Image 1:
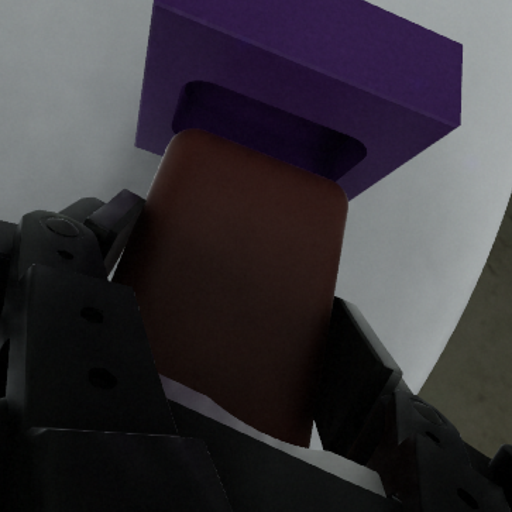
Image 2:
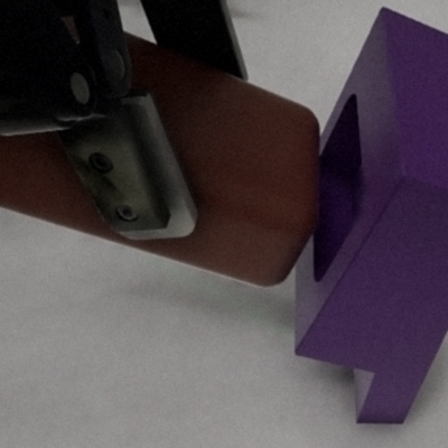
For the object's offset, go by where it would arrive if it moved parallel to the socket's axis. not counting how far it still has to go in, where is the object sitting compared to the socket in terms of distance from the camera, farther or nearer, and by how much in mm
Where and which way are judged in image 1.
farther, 8.4 mm
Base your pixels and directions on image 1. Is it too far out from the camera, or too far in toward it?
Too far out from the camera, 8.4 mm.
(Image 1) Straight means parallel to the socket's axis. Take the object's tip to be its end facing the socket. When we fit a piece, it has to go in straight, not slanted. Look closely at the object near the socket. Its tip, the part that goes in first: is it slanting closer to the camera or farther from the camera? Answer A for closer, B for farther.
B
